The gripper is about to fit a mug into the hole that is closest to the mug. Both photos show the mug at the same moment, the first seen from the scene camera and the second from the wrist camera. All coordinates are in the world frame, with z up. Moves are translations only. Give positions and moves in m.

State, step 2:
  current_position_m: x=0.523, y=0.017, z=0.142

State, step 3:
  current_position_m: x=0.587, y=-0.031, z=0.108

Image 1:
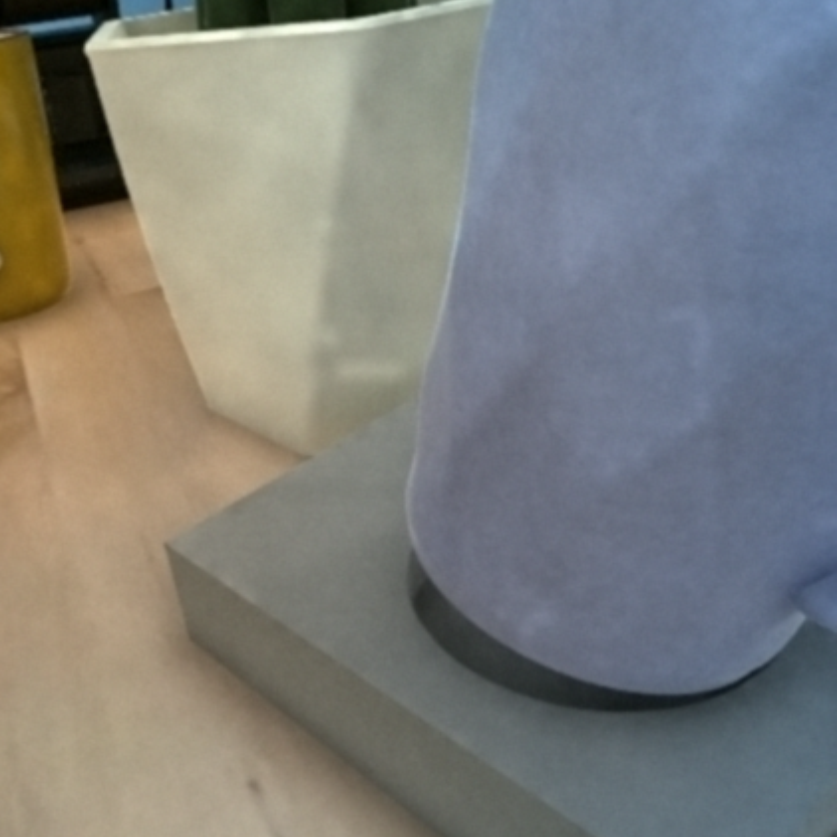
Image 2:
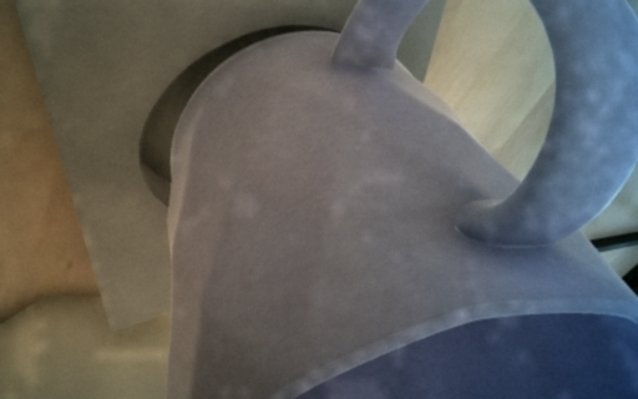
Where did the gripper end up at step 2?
x=0.523, y=0.017, z=0.142
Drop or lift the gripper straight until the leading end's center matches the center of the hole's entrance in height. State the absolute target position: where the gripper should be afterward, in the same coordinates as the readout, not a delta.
x=0.587, y=-0.031, z=0.098
